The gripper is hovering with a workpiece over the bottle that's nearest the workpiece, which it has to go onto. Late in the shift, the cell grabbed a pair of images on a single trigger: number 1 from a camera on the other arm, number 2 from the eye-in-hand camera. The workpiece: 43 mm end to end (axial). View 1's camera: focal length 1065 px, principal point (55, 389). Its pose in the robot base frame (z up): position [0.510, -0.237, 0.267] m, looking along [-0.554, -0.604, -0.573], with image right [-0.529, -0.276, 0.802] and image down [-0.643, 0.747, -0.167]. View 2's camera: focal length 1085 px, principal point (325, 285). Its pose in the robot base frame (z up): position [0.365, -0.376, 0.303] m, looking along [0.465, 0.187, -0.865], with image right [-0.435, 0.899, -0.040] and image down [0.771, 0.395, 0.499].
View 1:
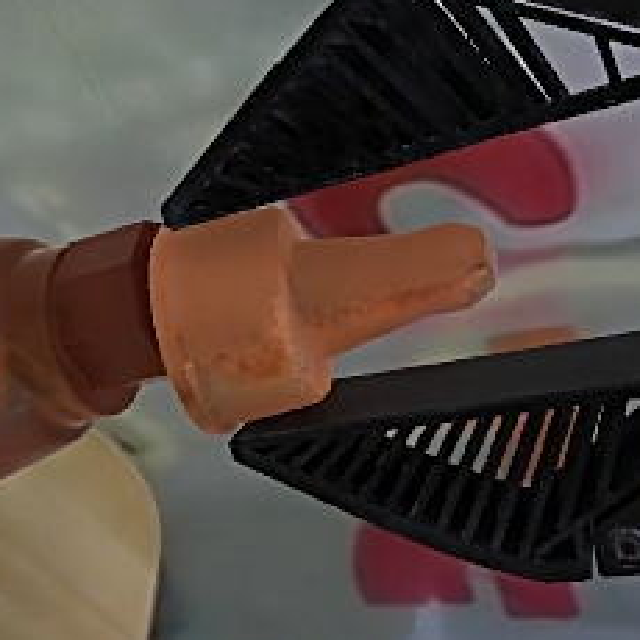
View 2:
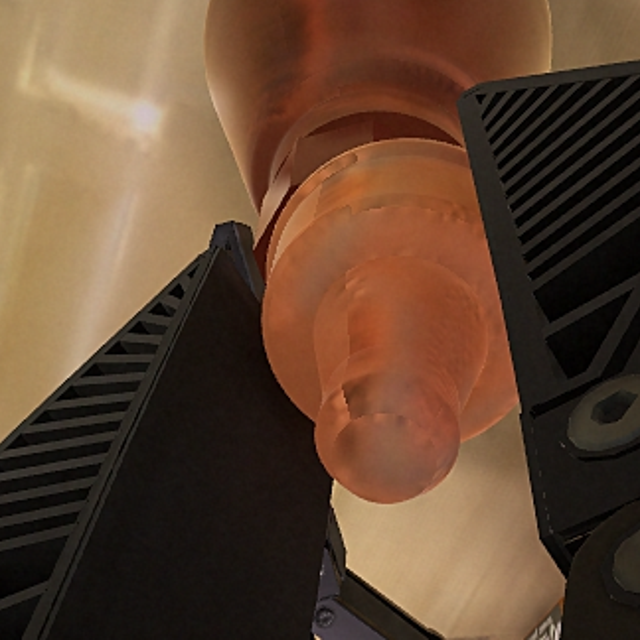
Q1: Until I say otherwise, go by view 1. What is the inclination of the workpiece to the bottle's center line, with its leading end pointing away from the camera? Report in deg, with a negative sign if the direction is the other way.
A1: -9

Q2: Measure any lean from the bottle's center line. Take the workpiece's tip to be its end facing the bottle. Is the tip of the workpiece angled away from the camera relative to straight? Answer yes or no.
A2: no

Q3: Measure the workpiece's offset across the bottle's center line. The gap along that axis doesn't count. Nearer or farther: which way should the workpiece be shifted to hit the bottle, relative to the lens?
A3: Farther

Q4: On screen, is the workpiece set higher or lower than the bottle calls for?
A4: lower

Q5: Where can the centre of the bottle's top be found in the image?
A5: (173, 297)

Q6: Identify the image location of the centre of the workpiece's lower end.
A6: (191, 329)

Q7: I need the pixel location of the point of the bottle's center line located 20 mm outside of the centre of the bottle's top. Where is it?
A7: (296, 267)

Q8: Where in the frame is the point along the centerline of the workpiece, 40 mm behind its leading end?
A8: (473, 263)

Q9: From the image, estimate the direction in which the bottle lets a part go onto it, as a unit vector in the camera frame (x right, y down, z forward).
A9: [-0.80, 0.17, 0.57]

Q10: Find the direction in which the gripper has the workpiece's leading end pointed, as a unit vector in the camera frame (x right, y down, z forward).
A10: [-0.88, 0.19, 0.43]

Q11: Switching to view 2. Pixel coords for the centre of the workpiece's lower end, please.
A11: (409, 273)

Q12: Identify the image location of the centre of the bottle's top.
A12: (359, 262)

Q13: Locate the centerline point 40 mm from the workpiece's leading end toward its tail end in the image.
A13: (390, 450)

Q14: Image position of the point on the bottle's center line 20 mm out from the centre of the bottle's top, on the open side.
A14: (356, 357)

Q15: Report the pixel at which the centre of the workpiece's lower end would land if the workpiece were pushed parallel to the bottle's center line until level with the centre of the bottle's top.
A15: (408, 262)

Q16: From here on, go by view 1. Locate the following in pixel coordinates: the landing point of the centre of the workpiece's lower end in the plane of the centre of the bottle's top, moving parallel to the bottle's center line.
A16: (175, 333)
